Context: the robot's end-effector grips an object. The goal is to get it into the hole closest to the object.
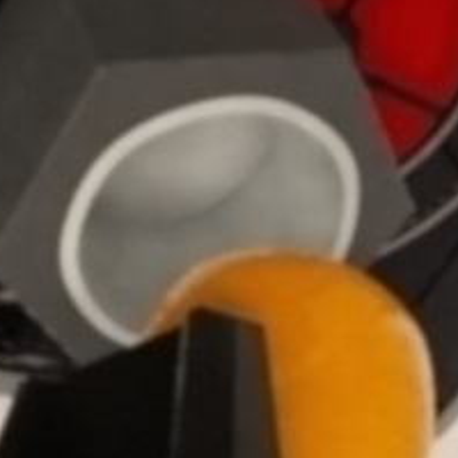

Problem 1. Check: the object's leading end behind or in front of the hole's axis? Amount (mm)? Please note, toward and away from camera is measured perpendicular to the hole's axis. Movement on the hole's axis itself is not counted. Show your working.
Leading end at (291, 324), hole at (215, 237)
Gap along the axis ≈ 22.3 mm
Pushed straight in, it lands at (235, 215)
Its miss has a component of 11.3 px toward the viewer
Scale that way ≈ 5.47 px/mm
Offset = 11.3 / 5.47 = 2.1 mm
Answer: in front, 2.1 mm
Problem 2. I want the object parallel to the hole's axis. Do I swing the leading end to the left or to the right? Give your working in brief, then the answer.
Leading end at (291, 324)
10 mm back along its center line: (280, 388)
If it were straight, that would be at (320, 379)
The difference has a component of 39.3 px to the left
At about 8.25 px/mm, that's 39.3 / 8.25 = 4.8 mm
Its tail end leans asin(4.8 / 10) = 29° that way, so its leading end points to the right
Answer: left
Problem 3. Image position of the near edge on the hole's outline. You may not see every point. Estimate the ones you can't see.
(159, 131)
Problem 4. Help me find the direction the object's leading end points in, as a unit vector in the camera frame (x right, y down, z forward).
[0.11, -0.85, 0.52]
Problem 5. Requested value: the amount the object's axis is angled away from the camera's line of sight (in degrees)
52°
